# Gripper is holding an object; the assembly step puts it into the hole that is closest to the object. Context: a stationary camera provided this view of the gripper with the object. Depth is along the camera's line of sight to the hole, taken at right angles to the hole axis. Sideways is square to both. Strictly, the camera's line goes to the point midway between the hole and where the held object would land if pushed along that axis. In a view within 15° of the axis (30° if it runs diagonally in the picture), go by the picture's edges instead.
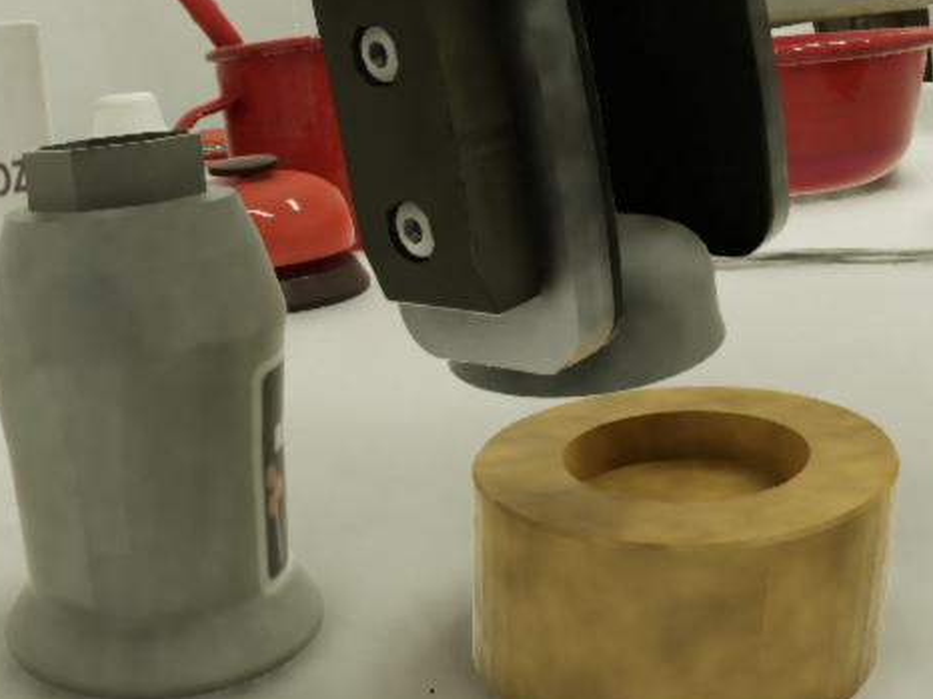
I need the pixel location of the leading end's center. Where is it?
(586, 340)

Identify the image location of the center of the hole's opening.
(686, 452)

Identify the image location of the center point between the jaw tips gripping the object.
(610, 293)

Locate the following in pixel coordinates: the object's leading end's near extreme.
(580, 396)

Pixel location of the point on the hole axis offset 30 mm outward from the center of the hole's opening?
(683, 201)

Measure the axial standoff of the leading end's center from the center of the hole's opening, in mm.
18.7

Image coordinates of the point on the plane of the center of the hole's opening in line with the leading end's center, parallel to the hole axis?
(587, 508)

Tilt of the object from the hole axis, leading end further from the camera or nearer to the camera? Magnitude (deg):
5° further

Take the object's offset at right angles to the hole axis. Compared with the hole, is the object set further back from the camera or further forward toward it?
Further forward

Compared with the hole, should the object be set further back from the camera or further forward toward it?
Further back

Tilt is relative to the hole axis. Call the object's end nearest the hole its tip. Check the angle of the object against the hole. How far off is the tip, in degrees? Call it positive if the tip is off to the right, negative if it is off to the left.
+3°
